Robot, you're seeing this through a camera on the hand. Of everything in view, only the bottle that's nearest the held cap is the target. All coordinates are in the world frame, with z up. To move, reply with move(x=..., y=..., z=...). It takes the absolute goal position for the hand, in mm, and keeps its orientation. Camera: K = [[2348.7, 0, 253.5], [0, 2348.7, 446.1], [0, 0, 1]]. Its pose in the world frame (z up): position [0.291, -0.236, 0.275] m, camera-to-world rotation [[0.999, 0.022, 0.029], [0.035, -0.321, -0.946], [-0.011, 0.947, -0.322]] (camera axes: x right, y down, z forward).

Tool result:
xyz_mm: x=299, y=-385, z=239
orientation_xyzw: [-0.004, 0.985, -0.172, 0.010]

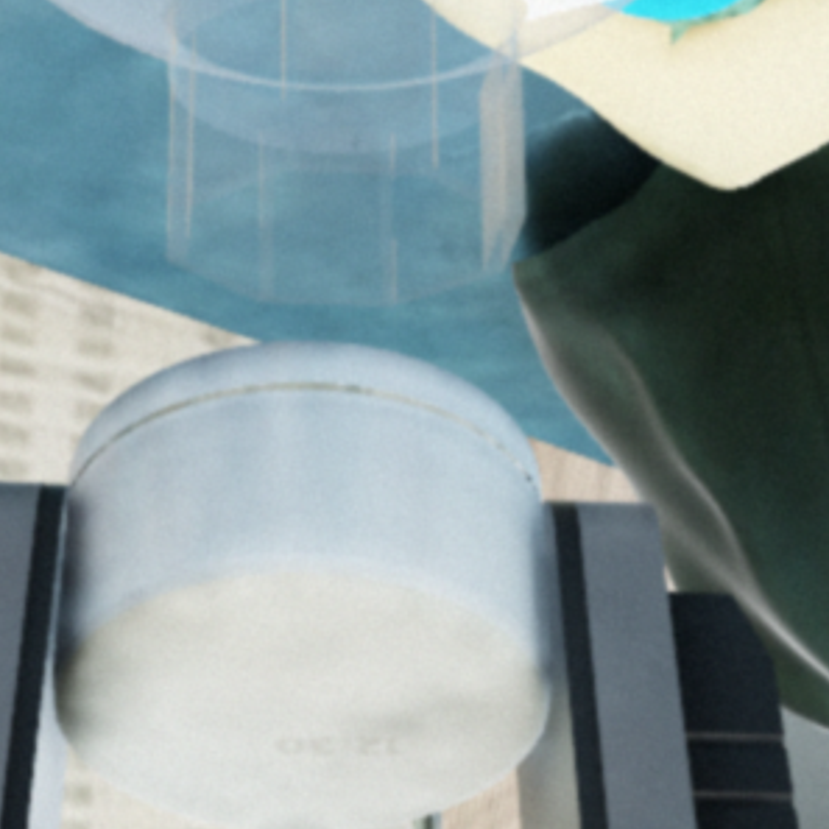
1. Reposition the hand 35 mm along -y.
move(x=299, y=-420, z=239)
